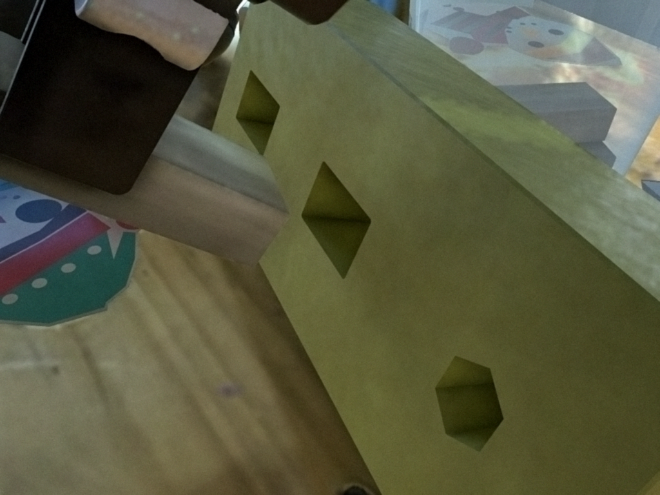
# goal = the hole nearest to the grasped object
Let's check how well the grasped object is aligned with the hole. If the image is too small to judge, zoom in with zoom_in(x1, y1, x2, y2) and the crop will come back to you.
zoom_in(100, 70, 440, 410)
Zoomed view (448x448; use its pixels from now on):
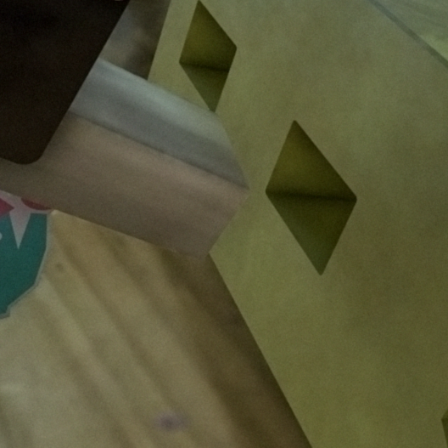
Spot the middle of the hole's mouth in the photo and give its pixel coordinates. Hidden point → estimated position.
(307, 195)
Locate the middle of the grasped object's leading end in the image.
(211, 184)
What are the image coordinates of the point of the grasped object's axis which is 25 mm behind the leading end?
(70, 125)
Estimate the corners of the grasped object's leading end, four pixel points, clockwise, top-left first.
(219, 113), (253, 191), (202, 263), (176, 179)
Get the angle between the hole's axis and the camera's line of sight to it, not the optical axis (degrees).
58 degrees
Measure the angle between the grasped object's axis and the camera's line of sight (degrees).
64 degrees
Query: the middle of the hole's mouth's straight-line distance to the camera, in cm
14.4 cm
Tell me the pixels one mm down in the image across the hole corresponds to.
5.7
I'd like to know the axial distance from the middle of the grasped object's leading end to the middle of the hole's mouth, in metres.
0.0187 m
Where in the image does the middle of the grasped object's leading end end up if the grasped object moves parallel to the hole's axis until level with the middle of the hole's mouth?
(306, 194)
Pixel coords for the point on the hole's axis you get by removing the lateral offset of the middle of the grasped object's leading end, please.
(211, 185)
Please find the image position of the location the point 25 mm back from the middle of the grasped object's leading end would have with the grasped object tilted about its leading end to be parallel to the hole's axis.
(59, 170)
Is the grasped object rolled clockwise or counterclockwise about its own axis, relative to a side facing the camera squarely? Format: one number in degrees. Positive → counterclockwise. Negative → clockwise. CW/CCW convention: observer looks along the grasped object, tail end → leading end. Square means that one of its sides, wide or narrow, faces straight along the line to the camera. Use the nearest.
-25
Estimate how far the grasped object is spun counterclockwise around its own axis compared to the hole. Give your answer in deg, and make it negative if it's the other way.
-1
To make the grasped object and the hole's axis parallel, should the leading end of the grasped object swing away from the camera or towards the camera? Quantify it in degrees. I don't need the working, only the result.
towards, 1 degree
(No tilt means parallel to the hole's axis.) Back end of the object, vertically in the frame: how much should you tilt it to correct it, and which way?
15°, down
